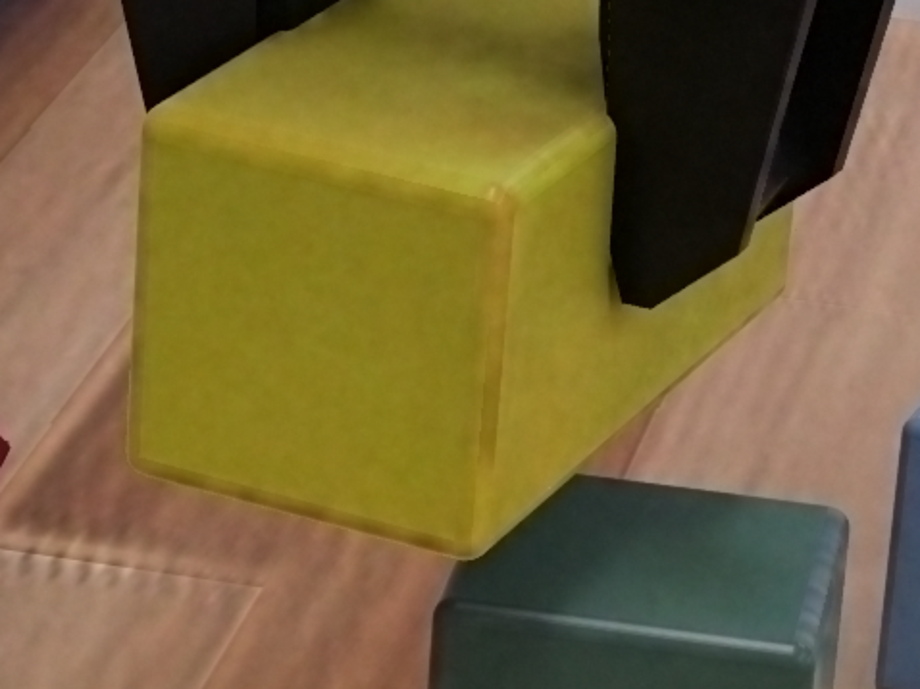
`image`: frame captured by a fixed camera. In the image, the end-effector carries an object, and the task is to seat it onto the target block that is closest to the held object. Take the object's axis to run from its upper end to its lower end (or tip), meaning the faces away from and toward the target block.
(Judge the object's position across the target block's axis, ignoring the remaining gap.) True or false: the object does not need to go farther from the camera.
True

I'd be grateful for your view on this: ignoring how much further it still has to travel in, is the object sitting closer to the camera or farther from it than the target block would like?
farther

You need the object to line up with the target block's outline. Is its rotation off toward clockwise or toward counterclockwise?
It's off toward clockwise.

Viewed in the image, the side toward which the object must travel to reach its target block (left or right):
Right

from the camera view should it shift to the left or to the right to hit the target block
to the right
